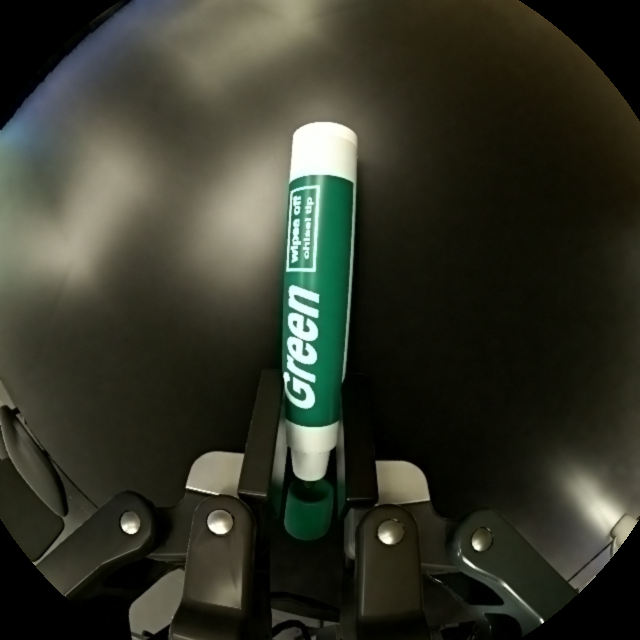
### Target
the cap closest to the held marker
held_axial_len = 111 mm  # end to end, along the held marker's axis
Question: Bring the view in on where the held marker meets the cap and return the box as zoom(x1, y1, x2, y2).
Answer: zoom(240, 360, 400, 520)
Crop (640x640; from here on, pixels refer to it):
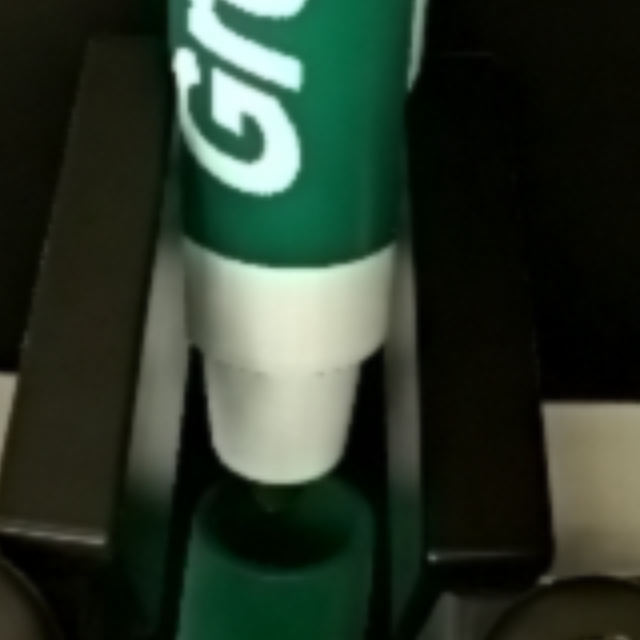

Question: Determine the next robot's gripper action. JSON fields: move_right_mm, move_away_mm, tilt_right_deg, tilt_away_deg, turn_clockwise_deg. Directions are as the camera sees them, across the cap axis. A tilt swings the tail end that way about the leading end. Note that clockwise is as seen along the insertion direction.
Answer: {"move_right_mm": 0.7, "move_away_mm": 0.6, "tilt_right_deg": -1, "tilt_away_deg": 0, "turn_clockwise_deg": 0}

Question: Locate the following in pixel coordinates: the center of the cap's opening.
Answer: (284, 517)

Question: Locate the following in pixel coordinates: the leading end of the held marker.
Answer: (276, 500)

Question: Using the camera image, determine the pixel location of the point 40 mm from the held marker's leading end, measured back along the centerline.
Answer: (293, 93)

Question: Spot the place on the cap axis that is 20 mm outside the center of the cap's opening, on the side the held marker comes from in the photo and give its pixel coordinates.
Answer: (289, 347)

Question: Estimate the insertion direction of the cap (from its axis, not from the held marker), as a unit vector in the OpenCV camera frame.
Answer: [-0.04, 0.99, 0.14]

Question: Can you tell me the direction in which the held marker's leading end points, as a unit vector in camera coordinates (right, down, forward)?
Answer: [-0.05, 0.99, 0.14]

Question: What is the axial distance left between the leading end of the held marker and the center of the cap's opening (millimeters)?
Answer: 2.7 mm

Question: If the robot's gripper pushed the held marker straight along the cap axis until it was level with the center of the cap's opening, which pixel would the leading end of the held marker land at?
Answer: (276, 521)

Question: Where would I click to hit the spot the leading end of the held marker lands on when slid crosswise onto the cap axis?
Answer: (285, 496)
